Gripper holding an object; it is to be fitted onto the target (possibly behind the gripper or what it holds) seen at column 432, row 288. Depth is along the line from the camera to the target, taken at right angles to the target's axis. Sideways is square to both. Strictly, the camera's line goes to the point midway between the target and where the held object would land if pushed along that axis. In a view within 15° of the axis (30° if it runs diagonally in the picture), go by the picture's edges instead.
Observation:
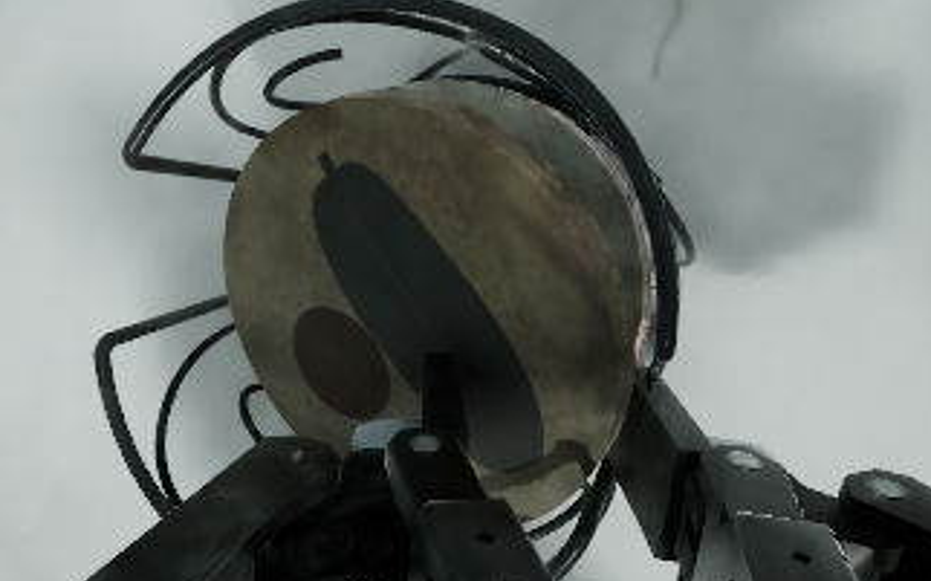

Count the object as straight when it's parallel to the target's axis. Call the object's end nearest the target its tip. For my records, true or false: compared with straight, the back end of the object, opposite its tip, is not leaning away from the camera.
False
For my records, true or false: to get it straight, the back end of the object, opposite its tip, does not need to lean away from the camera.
True
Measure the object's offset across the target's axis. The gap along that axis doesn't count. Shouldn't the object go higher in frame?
Yes
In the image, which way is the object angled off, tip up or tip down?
Tip up
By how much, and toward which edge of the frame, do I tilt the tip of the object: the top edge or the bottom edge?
6° toward the bottom edge
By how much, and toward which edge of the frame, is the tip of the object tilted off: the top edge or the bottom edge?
6° toward the top edge
